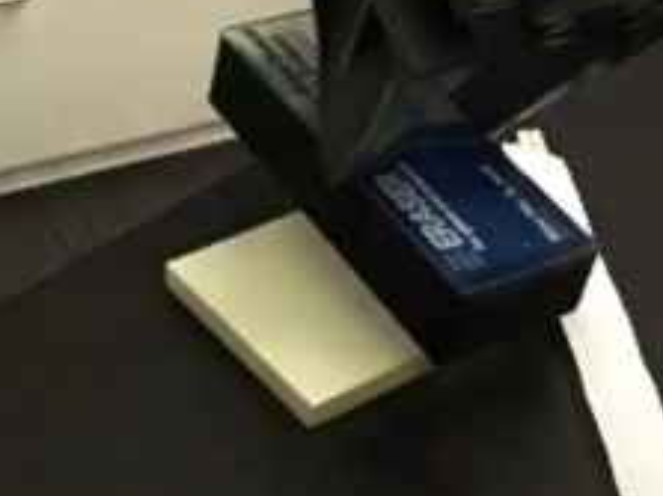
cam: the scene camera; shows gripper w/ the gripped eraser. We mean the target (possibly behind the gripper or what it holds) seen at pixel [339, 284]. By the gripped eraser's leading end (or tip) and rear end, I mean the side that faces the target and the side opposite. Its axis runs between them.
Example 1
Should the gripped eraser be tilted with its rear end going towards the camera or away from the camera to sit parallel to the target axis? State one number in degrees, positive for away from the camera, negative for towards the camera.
5
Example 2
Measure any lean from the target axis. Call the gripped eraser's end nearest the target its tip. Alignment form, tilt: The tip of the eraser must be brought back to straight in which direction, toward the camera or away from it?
The tip must be brought back 5° toward the camera.
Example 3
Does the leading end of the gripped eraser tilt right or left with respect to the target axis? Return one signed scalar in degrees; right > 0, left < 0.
-10
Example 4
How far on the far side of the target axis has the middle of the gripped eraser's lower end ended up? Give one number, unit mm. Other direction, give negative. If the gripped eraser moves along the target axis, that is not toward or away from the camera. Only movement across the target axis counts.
25.1
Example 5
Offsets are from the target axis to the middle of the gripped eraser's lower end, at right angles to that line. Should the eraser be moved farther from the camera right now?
No
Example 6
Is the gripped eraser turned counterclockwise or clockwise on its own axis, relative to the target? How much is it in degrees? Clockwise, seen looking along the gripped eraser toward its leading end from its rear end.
Clockwise, 2°
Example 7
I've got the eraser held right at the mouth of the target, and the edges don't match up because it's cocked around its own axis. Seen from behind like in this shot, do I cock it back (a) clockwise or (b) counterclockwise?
b
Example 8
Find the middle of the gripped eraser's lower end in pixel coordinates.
[382, 201]
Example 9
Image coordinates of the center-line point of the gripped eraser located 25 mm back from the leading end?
[403, 137]
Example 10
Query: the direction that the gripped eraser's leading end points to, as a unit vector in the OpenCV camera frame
[-0.11, 0.61, 0.78]
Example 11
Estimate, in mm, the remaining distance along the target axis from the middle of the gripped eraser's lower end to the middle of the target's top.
13.8 mm
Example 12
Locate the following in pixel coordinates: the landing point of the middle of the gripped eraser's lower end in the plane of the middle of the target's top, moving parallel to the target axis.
[379, 237]
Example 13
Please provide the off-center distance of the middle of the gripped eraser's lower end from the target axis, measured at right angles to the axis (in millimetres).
27.5 mm
